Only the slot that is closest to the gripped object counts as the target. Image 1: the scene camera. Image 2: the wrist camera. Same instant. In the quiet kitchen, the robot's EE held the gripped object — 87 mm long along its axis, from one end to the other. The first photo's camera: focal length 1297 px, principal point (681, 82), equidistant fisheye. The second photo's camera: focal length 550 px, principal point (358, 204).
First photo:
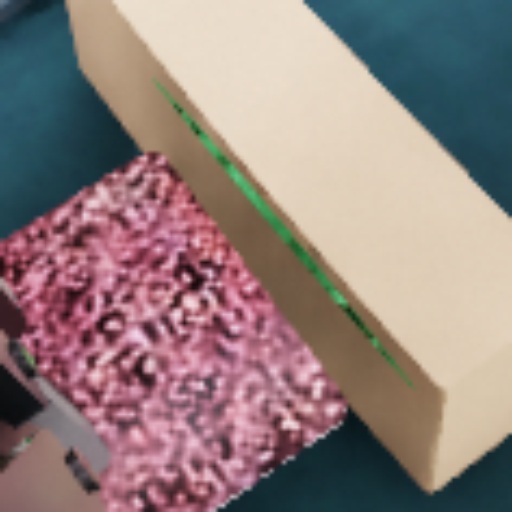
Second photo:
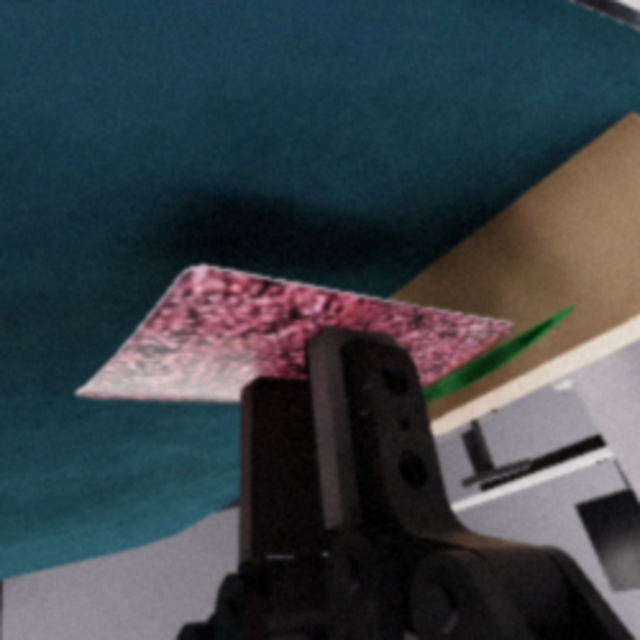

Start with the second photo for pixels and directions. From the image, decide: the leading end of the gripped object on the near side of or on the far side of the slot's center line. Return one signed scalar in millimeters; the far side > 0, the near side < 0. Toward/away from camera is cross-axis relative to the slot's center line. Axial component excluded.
+4.9
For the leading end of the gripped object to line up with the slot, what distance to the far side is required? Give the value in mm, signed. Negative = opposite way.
-4.9
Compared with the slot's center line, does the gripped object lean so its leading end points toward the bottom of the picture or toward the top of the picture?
down
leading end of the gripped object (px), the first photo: (247, 269)
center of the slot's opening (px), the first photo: (270, 216)
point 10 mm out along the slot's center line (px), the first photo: (217, 249)
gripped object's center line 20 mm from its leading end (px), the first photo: (139, 339)
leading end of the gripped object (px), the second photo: (440, 372)
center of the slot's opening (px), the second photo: (472, 372)
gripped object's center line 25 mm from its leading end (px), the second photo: (374, 366)
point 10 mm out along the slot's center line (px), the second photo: (449, 374)
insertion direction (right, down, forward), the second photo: [0.76, 0.13, 0.63]
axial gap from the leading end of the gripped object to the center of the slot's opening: 7.7 mm
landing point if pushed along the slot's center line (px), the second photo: (458, 370)
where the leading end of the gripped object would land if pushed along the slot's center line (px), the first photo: (287, 244)
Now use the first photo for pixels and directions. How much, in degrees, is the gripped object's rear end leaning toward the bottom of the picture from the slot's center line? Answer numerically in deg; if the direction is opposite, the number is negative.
+1
